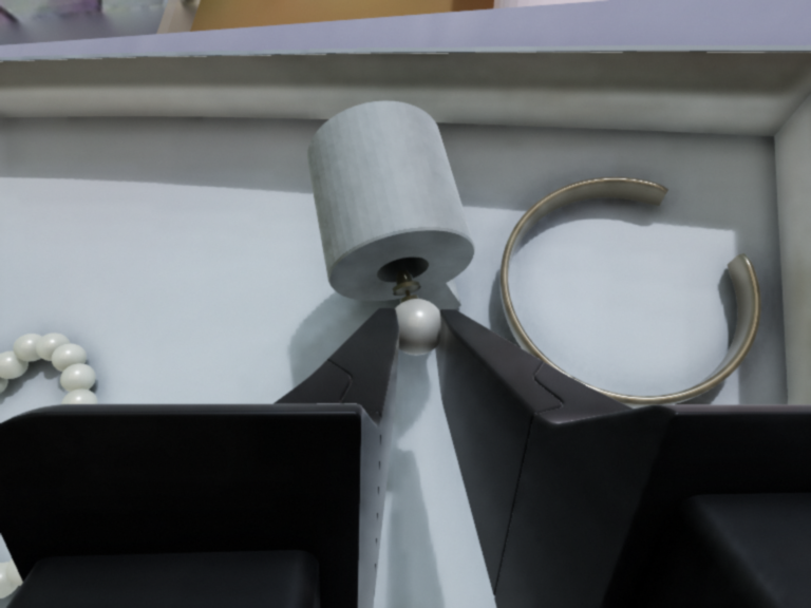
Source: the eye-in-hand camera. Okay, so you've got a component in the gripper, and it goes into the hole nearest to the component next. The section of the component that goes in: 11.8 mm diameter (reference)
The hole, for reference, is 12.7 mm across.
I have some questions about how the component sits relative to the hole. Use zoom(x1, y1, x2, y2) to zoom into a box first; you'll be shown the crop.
zoom(330, 230, 480, 380)
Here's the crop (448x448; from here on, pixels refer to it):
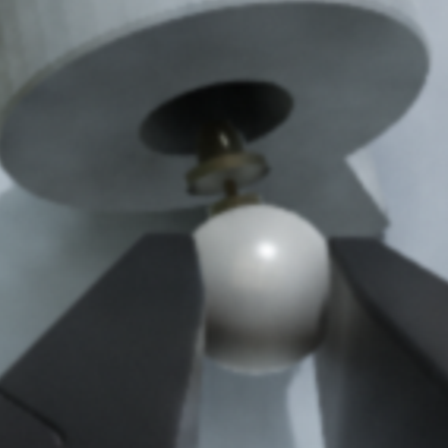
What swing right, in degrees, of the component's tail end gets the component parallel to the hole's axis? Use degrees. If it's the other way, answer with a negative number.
-1
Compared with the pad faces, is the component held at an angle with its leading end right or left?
left
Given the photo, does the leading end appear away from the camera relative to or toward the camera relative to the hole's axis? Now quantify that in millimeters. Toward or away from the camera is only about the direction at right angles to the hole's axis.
toward, 0.5 mm
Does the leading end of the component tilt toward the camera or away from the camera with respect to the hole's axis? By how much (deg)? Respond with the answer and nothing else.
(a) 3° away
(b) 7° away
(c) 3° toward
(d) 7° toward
d
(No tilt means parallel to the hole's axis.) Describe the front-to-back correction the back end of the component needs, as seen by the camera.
Leaning toward the camera
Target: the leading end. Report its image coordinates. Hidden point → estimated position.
[213, 122]
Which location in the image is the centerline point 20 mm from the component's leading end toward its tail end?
[276, 364]
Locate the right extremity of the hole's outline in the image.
[293, 101]
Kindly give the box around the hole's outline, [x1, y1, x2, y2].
[138, 80, 293, 155]
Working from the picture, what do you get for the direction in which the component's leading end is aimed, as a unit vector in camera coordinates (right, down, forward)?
[-0.24, -0.94, 0.25]
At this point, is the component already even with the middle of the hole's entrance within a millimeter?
yes
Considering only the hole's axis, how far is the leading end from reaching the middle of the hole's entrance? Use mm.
0.3 mm
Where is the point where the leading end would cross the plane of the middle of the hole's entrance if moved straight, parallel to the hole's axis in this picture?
[212, 118]
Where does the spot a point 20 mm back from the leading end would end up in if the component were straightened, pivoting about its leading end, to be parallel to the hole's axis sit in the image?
[269, 359]
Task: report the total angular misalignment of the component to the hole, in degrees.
7°
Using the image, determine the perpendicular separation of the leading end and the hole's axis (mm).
0.6 mm
